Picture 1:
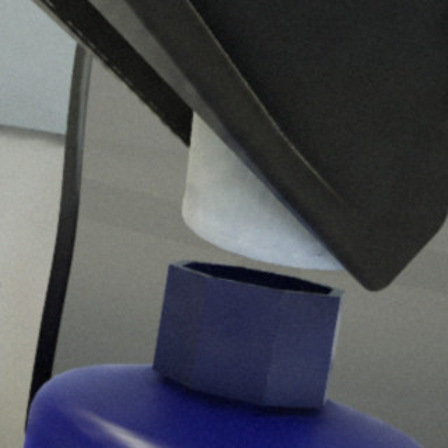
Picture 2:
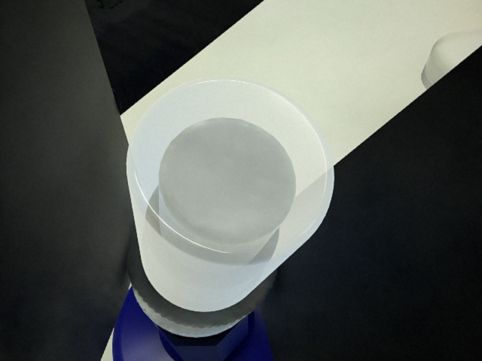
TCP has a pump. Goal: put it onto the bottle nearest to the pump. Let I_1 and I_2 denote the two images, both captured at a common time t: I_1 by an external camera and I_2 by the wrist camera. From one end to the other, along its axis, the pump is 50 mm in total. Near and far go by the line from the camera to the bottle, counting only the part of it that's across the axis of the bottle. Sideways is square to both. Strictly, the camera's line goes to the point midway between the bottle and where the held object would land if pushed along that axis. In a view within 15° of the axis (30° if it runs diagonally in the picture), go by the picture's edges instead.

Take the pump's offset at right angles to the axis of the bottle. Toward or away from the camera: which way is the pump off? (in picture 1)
Away from the camera

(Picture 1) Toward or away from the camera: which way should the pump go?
Toward the camera

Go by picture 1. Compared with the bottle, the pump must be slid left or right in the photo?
Left

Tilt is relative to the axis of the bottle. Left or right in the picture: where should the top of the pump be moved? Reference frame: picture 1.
Right

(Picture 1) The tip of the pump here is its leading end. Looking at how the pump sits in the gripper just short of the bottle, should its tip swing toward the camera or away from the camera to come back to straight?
Its tip should swing 18° toward the camera.
